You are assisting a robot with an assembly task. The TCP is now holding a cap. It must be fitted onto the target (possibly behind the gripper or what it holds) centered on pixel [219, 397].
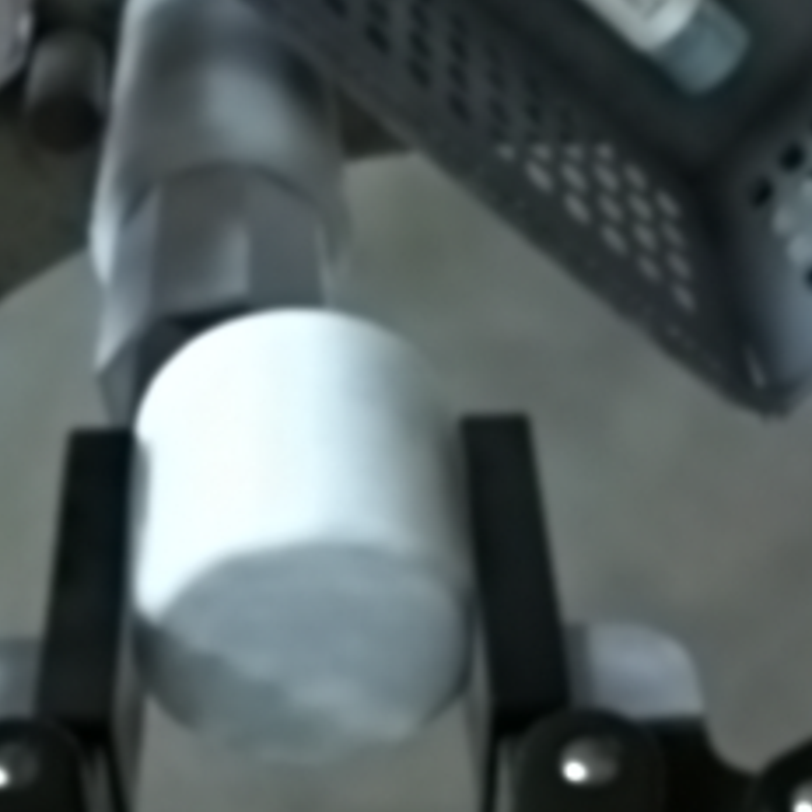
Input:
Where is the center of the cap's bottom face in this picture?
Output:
(297, 432)
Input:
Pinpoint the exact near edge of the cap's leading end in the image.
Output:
(297, 303)
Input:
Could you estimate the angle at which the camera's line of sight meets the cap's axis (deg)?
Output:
39
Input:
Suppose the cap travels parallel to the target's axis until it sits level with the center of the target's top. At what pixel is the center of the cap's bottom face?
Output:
(294, 373)
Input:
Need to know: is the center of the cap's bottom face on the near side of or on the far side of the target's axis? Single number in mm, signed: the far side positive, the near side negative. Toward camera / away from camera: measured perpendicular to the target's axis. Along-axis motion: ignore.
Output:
-3.3
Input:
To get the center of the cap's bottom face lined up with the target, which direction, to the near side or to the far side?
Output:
far side
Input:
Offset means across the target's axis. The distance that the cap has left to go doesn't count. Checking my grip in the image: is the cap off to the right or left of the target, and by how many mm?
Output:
Right, 8.6 mm
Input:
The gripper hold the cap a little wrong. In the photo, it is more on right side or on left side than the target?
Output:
Right side
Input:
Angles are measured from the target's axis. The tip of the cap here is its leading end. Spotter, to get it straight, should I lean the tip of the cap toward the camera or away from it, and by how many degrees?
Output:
Away from the camera, 3°
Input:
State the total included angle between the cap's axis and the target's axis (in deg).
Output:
3
